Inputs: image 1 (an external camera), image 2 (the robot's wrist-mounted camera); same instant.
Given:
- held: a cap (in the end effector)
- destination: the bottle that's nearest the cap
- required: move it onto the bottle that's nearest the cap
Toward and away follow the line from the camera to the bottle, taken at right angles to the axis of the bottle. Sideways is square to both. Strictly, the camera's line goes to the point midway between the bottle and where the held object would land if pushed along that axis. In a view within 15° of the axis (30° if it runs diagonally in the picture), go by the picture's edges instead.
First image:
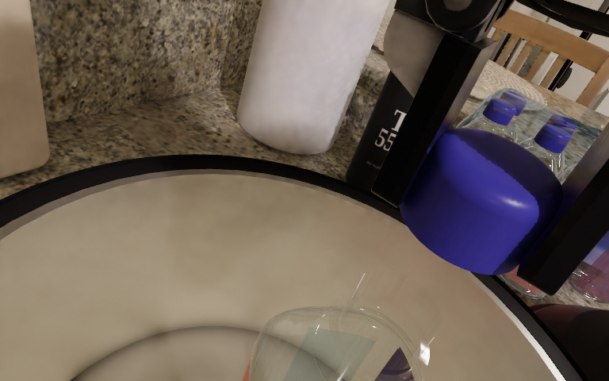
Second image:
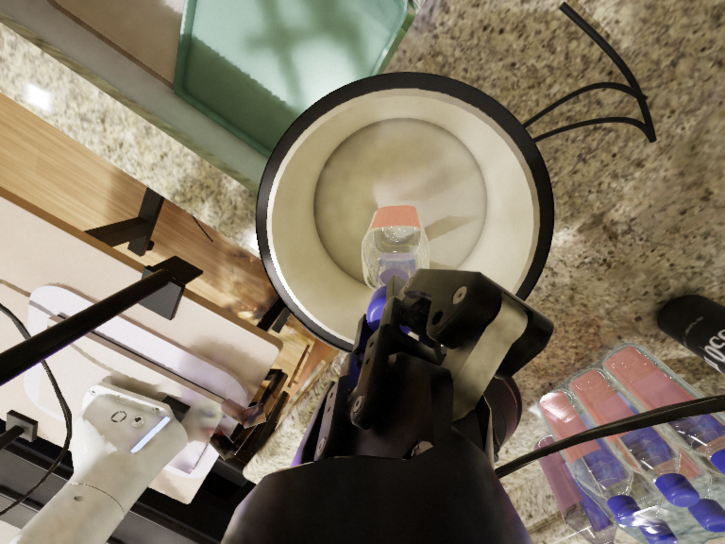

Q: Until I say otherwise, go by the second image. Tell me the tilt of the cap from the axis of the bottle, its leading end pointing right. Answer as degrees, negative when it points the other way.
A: +4.2
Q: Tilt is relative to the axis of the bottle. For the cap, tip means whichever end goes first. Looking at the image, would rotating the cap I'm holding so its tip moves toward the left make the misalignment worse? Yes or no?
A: No
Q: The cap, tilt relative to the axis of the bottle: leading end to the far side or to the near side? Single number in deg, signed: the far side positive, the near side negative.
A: +2.0
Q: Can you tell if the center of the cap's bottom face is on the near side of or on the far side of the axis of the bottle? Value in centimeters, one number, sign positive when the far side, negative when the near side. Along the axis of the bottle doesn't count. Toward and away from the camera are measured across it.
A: +0.23
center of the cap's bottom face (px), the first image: (458,224)
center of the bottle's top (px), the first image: (399,302)
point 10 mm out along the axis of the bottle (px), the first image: (414,278)
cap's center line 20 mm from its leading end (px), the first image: (503,159)
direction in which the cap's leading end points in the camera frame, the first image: [-0.26, 0.75, 0.61]
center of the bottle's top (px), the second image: (394,283)
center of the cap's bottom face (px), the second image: (393,305)
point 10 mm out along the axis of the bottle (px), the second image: (393,289)
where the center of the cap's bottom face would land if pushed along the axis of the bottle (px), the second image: (394,286)
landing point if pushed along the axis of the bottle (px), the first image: (406,303)
